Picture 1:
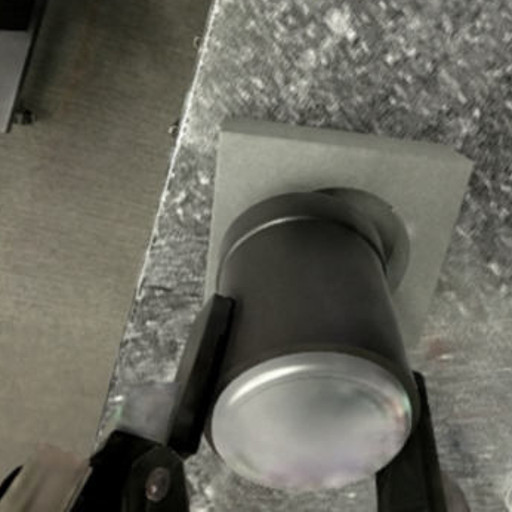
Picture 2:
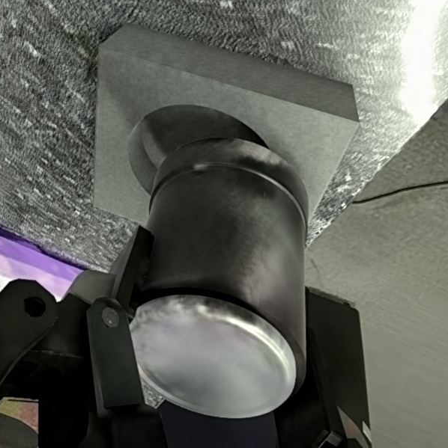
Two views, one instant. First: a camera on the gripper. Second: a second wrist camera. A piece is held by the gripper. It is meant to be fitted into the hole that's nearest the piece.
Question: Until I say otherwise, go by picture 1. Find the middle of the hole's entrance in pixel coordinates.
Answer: [333, 261]
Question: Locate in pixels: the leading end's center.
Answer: [300, 263]
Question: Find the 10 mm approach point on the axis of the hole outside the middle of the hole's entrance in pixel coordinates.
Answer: [337, 273]
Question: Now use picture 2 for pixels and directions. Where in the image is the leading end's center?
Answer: [228, 200]
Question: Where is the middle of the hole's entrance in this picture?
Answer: [199, 169]
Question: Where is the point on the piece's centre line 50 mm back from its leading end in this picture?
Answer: [213, 298]
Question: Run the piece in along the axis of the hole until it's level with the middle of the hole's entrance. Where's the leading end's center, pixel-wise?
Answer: [232, 185]
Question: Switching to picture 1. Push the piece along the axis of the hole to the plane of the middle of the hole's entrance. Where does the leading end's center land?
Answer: [298, 251]
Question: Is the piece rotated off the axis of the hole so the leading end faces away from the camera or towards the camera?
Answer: towards
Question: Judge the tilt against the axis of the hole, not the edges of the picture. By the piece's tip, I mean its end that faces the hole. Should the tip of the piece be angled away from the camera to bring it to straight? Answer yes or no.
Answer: yes
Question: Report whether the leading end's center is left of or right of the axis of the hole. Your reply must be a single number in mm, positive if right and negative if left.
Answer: -15.1
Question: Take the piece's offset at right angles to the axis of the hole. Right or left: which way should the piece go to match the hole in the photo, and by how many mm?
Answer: Right, 15.1 mm
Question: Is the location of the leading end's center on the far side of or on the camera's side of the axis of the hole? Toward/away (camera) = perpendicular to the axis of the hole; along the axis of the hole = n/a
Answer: camera's side
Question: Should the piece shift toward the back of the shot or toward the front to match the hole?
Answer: Toward the back
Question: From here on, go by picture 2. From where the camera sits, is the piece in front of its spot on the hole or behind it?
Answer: behind
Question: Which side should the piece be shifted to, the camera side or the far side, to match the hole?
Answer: The camera side, 3.7 mm.
